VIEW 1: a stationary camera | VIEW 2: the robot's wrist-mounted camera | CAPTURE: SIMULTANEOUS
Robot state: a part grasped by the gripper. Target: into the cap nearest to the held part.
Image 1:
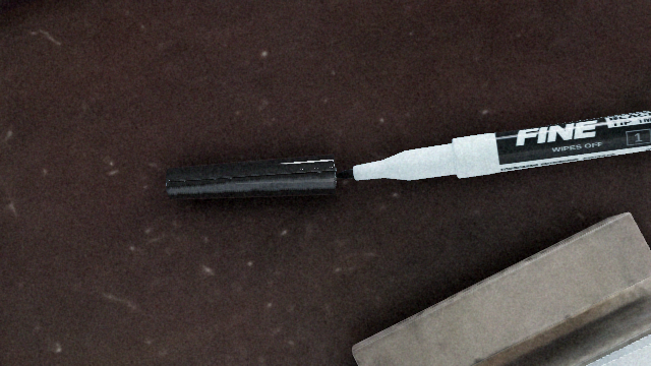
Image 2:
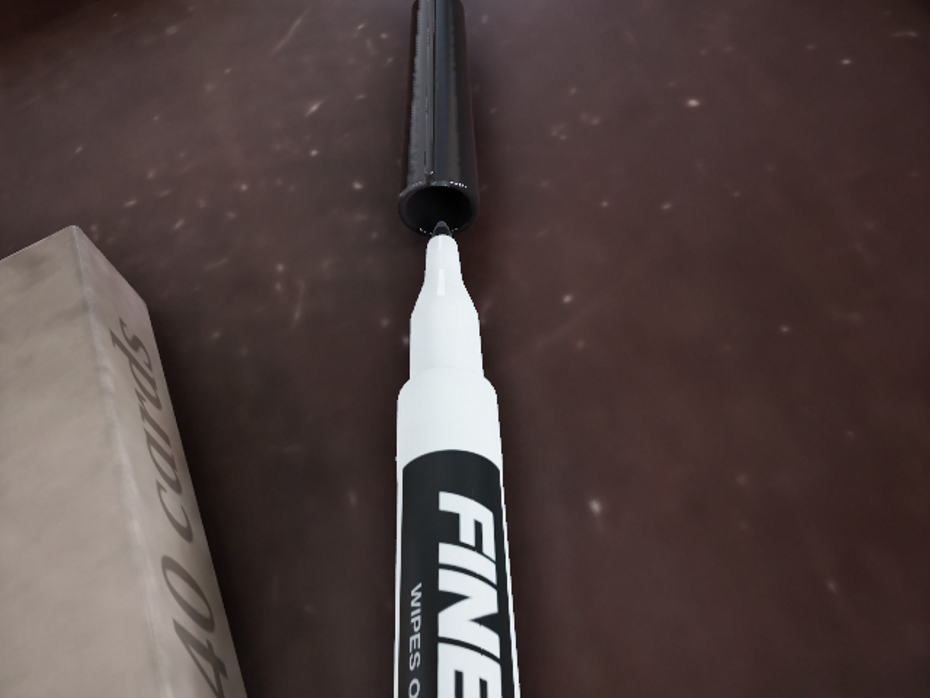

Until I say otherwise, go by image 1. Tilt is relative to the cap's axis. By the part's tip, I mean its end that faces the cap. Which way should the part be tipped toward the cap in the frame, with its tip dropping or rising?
rising
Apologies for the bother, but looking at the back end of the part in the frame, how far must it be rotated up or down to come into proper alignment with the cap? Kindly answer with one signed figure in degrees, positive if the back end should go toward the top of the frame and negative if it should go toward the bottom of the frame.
-5°
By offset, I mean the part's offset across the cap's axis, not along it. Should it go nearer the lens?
Yes
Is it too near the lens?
No
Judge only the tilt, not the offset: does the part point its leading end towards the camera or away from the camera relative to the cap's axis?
away
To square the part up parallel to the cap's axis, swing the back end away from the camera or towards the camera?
away
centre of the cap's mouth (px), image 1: (335, 174)
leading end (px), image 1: (335, 175)
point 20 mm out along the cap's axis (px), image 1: (407, 169)
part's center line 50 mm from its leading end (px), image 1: (517, 149)
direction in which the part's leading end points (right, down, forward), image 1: [-0.97, 0.14, 0.18]
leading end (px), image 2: (441, 222)
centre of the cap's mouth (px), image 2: (438, 211)
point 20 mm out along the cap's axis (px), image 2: (439, 328)
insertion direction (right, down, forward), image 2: [-0.02, -0.82, 0.58]
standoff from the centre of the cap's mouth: 0.1 mm
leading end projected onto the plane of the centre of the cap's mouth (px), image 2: (441, 222)
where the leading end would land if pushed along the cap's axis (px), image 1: (335, 176)
